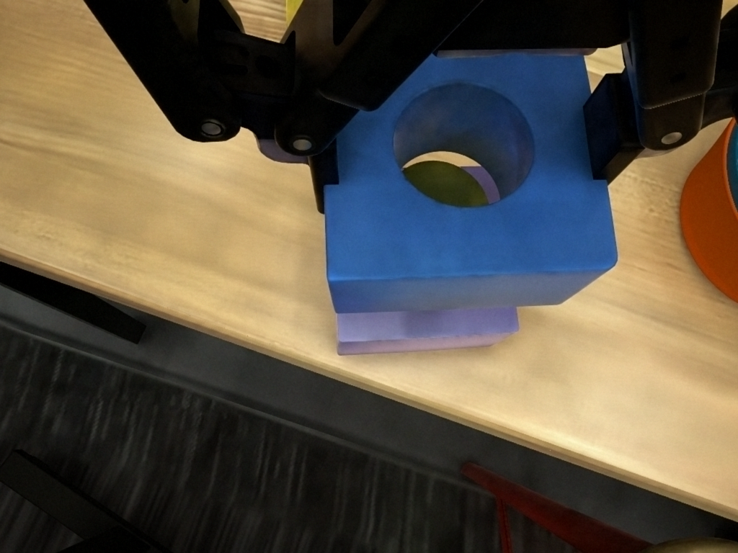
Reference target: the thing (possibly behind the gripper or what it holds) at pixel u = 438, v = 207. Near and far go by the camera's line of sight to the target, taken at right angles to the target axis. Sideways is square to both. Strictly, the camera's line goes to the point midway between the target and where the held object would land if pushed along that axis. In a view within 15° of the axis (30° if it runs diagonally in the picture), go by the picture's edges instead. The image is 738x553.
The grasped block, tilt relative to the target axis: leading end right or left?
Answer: Right

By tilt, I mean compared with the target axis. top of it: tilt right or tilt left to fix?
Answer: right

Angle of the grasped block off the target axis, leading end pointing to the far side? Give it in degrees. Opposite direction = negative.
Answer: 2

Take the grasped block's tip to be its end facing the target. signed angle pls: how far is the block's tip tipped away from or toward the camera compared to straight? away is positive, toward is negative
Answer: +2°

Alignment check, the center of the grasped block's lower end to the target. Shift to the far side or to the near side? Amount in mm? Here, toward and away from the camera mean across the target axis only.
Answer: Far side, 1.7 mm
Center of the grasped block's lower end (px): [442, 201]
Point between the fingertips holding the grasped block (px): [446, 194]
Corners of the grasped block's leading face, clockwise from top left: [329, 108], [538, 101], [569, 305], [334, 314]
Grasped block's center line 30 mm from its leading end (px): [458, 157]

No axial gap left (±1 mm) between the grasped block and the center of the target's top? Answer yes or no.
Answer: No
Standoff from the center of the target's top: 8.8 mm
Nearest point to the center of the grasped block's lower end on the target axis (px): [444, 196]
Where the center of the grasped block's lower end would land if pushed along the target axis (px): [437, 211]
